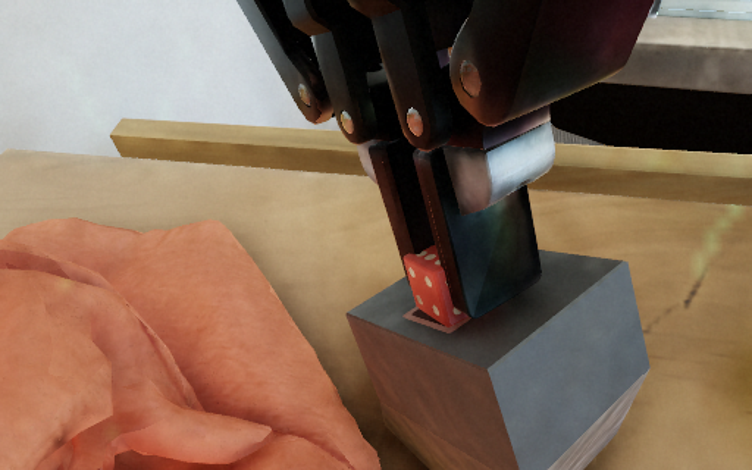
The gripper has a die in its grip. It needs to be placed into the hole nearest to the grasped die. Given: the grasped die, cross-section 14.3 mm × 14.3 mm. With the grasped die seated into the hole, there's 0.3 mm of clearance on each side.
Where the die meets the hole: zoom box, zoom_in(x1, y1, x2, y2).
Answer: zoom_in(370, 210, 560, 400)
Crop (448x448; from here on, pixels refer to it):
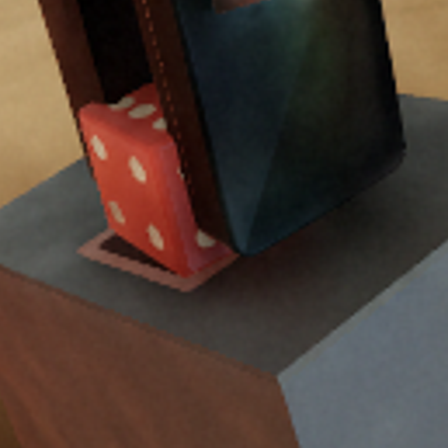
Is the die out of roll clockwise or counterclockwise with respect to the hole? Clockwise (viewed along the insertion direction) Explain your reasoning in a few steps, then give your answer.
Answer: Across its leading end, its midline runs from (145, 256) to (262, 194)
Matched to the hole, that would run from (151, 260) to (255, 191)
So it's rolled about 9° clockwise
Answer: Clockwise
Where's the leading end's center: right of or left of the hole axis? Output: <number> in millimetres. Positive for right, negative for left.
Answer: 1.1
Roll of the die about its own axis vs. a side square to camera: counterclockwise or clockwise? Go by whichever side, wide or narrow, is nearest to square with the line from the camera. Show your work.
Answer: Across its leading end, its midline runs from (145, 256) to (262, 194)
Square to the camera, that would run from (134, 241) to (276, 208)
So it's rolled about 28° counterclockwise
Answer: Counterclockwise
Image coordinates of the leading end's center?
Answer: (204, 225)
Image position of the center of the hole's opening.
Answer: (193, 225)
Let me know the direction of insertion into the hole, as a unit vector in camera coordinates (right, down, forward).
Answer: [0.32, 0.90, 0.30]
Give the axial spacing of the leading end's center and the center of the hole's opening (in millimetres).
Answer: 0.9
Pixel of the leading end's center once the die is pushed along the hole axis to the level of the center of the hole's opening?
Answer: (207, 233)
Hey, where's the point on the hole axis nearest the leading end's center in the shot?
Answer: (191, 217)
